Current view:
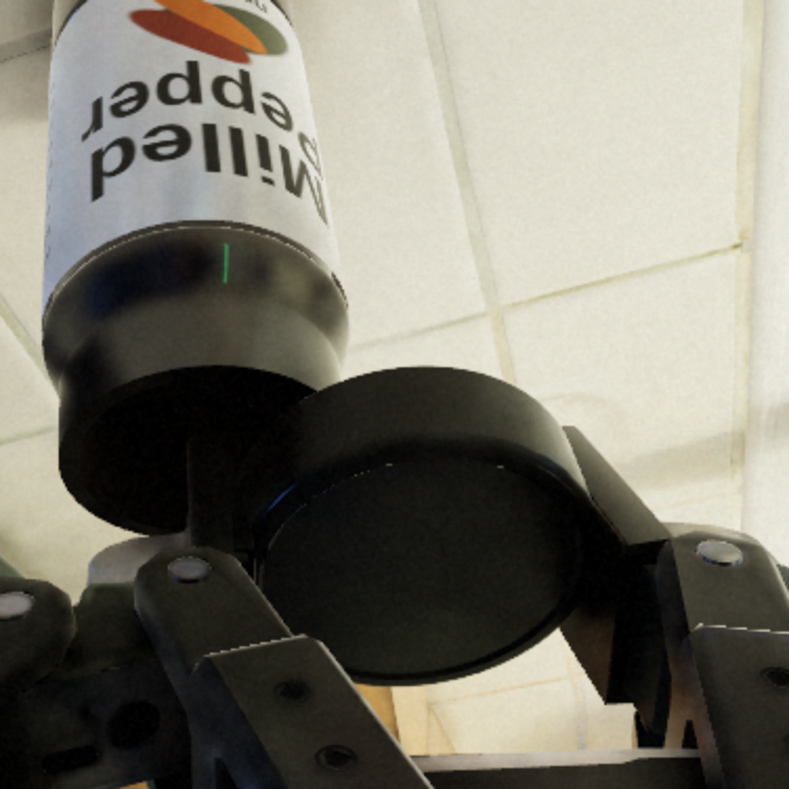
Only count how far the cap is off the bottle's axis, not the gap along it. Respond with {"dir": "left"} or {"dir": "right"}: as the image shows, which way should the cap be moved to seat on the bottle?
{"dir": "left"}
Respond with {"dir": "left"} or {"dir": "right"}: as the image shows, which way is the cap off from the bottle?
{"dir": "right"}
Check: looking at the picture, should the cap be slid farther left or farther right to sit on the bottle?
Farther left
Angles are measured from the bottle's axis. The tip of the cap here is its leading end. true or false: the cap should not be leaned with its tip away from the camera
true
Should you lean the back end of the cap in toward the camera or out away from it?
away
